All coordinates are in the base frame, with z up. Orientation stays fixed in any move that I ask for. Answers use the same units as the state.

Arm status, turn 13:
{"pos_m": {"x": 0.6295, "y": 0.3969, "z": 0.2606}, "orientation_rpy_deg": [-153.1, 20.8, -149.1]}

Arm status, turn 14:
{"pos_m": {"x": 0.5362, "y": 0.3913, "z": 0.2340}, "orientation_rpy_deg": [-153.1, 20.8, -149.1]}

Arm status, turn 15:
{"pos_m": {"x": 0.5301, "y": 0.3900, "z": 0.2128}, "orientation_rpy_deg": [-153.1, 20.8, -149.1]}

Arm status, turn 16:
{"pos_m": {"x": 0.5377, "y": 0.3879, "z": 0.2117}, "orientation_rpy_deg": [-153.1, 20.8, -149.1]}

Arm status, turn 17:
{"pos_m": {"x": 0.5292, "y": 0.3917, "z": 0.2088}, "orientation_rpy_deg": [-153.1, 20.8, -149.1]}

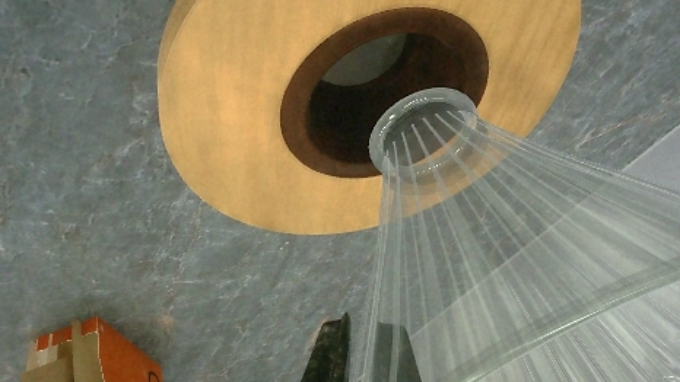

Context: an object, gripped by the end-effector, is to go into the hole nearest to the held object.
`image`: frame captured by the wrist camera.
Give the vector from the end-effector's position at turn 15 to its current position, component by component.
{"x": -0.0009, "y": 0.0017, "z": -0.0040}
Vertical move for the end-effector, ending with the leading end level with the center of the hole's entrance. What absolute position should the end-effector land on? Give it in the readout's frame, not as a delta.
{"x": 0.5292, "y": 0.3917, "z": 0.2038}
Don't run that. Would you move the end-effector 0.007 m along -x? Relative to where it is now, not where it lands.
{"x": -0.0070, "y": 0.0000, "z": 0.0000}
